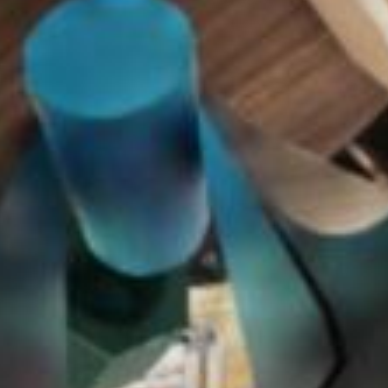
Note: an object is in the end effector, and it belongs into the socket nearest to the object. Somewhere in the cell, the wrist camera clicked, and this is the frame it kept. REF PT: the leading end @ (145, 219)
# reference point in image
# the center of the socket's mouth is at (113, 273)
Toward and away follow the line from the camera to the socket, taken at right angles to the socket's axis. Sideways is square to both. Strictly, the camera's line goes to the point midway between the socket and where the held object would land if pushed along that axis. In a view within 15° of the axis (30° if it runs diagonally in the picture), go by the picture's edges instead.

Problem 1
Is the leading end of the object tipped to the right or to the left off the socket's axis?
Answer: right

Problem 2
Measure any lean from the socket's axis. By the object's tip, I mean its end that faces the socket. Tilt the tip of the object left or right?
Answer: Left

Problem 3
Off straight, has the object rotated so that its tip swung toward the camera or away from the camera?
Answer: Away from the camera

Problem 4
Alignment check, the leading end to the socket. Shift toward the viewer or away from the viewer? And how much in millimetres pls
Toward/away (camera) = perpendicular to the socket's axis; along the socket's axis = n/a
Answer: 1 mm away
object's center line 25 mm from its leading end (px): (132, 160)
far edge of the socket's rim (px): (136, 233)
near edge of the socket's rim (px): (88, 316)
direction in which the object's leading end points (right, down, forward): [0.10, 0.56, 0.82]
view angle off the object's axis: 29.3 deg
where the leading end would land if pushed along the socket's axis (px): (113, 276)
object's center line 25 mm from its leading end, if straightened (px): (181, 156)
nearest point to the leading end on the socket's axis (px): (146, 216)
